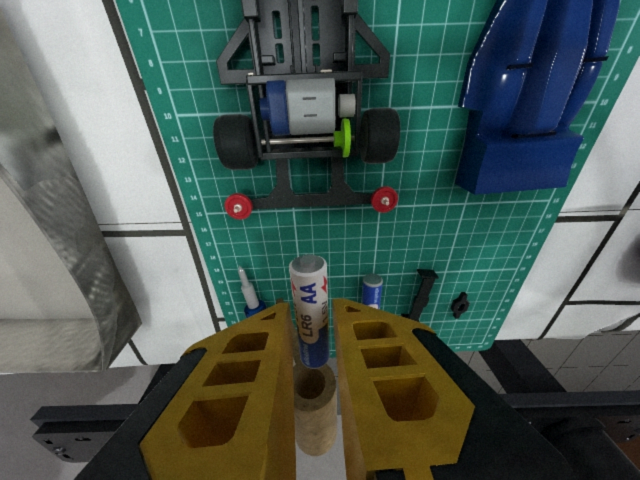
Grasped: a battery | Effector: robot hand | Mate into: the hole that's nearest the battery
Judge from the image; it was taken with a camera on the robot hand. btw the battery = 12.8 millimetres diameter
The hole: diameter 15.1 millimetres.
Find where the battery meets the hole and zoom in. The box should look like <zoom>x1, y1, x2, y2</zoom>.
<zoom>220, 240, 400, 420</zoom>
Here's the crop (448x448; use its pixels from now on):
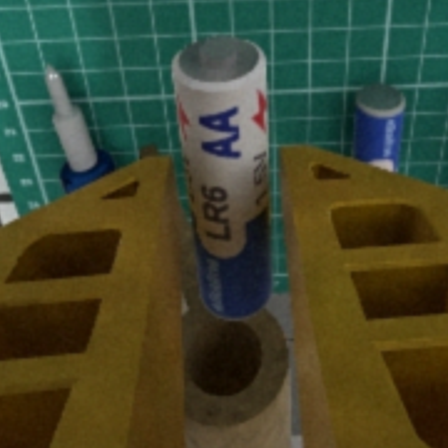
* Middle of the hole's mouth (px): (224, 355)
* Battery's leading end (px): (236, 289)
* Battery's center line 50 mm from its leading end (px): (218, 53)
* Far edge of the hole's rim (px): (221, 318)
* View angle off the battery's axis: 34.8 degrees
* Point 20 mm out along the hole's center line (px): (217, 293)
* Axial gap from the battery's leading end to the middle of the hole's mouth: 23.3 mm
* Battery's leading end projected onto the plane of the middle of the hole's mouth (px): (243, 363)

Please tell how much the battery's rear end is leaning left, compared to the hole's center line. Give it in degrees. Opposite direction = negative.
-0.6

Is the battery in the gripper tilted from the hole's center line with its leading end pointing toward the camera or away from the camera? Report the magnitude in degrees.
Toward, 0.9 degrees

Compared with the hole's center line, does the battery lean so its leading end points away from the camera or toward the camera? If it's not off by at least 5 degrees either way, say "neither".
neither

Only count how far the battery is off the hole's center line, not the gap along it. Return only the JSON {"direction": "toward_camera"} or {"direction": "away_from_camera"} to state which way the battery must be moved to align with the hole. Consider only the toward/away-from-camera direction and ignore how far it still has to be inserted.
{"direction": "away_from_camera"}

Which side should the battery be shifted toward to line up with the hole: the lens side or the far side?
the far side
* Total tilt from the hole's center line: 1.1 degrees
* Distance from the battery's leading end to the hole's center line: 4.1 mm
